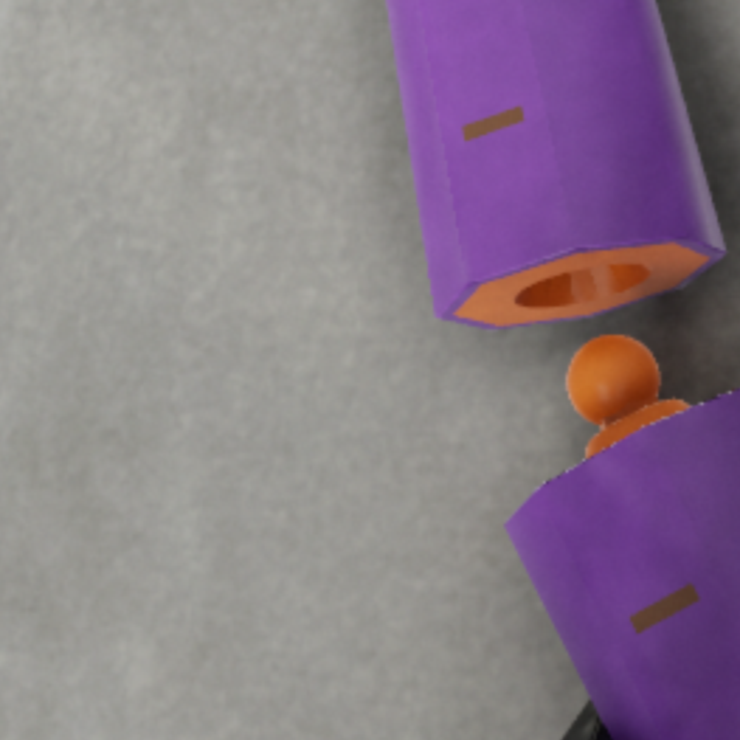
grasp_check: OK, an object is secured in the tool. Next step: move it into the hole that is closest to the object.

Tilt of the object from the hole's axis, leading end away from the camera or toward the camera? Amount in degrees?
Away, 2 degrees

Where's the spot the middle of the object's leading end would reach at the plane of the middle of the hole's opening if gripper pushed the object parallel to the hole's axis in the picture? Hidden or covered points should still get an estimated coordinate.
[578, 272]

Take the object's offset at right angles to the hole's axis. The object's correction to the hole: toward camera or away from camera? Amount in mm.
Away from camera, 7.3 mm.

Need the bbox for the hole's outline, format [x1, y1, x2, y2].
[516, 264, 647, 305]

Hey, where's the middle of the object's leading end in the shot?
[593, 340]

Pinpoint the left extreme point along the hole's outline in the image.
[516, 300]

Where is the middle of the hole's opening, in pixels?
[583, 285]

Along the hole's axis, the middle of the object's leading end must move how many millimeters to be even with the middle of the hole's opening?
8.6 mm

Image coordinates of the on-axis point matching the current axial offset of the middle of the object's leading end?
[597, 351]

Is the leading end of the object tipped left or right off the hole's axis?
Left

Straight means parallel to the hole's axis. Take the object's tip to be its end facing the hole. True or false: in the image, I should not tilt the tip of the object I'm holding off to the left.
True
